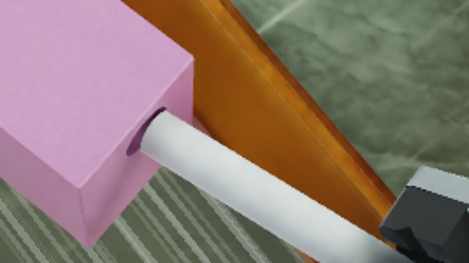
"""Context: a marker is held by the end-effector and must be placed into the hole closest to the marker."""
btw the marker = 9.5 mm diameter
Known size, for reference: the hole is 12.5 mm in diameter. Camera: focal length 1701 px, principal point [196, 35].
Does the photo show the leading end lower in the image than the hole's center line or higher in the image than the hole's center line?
higher
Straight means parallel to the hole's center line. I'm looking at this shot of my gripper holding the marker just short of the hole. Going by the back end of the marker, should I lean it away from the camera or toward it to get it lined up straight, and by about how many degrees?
Away from the camera, 6.9°
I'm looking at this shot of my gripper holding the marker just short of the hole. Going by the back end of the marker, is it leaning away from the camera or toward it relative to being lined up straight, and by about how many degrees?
Toward the camera, 6.9°
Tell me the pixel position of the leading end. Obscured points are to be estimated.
[154, 131]
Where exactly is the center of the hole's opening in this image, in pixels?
[146, 131]
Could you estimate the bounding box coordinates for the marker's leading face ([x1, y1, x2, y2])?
[140, 111, 168, 152]
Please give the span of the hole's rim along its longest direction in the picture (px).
62
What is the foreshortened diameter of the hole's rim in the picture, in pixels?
13
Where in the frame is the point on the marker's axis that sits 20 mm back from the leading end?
[237, 182]
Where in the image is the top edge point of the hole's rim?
[165, 106]
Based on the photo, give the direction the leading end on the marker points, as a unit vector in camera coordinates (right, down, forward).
[-0.81, -0.48, 0.33]
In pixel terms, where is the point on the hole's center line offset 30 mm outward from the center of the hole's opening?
[263, 222]
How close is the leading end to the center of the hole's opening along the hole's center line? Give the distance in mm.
1.7 mm
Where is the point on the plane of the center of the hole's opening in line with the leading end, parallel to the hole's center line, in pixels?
[148, 126]
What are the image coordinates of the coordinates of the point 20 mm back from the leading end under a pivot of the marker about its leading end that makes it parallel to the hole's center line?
[233, 192]
